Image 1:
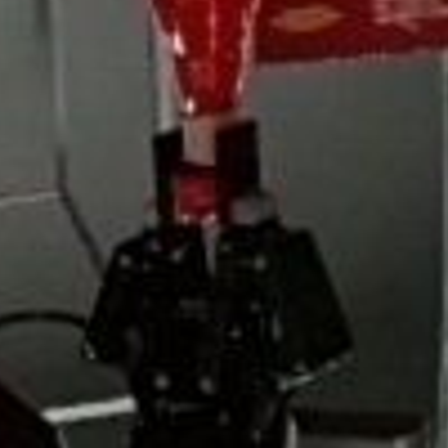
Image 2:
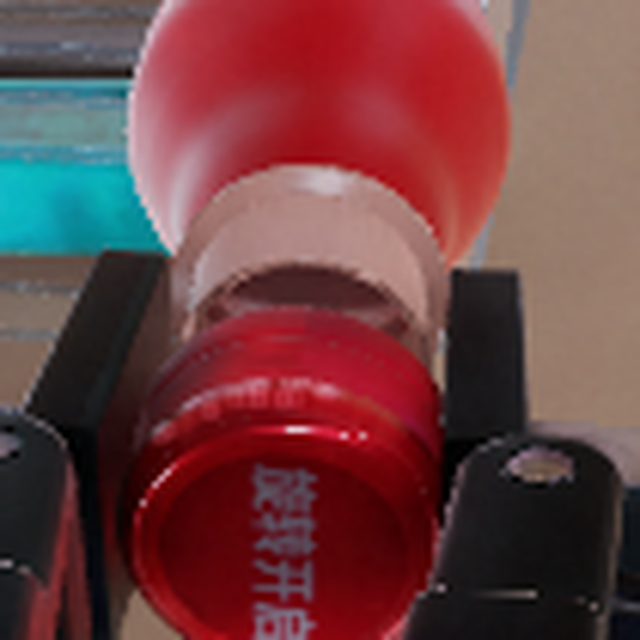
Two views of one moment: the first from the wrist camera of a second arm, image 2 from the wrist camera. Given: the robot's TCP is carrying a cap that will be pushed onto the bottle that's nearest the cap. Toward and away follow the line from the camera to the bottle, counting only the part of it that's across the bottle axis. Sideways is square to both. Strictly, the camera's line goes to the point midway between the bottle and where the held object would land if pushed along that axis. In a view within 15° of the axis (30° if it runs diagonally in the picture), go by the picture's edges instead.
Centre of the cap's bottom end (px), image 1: (206, 169)
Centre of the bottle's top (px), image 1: (211, 155)
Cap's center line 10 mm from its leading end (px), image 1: (206, 193)
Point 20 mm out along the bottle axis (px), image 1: (212, 202)
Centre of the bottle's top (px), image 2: (304, 372)
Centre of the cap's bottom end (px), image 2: (298, 438)
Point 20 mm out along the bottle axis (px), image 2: (296, 477)
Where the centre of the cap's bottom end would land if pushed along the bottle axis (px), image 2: (299, 414)
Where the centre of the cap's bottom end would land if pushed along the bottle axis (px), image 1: (205, 158)
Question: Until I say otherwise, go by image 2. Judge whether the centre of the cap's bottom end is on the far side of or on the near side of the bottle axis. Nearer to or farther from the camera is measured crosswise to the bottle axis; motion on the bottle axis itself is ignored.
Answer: Far side
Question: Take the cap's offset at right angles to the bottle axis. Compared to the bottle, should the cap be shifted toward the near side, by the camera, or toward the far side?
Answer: Toward the near side, 4.4 mm.
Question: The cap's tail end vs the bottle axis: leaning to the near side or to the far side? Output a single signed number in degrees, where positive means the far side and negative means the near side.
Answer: 3
